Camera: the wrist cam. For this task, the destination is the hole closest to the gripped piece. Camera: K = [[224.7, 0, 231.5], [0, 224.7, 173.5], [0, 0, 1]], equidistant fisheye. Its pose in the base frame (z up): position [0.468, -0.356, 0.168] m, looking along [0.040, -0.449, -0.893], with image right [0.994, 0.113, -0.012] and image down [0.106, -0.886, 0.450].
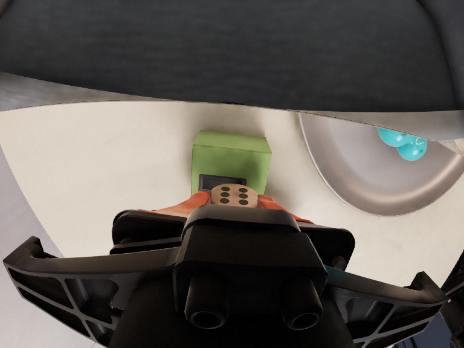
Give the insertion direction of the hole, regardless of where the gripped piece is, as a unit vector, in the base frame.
[0.00, 0.00, -1.00]

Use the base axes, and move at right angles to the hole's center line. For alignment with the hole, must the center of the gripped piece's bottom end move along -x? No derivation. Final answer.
yes

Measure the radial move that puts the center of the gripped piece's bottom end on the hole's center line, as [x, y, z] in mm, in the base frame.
[-8.1, -4.0, 0.0]

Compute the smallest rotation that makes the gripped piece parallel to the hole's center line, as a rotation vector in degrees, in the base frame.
[-1, 1, 0]

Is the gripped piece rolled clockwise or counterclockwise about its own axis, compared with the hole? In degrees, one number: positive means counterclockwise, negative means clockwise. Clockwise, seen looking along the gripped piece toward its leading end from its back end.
2

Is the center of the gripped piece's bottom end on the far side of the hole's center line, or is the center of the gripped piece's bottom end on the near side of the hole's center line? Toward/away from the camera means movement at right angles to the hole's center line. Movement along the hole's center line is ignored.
near side

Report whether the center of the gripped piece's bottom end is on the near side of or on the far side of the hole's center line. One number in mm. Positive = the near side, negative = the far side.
3.6
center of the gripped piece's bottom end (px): (232, 202)
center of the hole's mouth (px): (220, 197)
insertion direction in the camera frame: [0.01, -0.45, 0.89]
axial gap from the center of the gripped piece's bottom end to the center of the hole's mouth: 10.6 mm
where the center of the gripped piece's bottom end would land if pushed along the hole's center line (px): (232, 193)
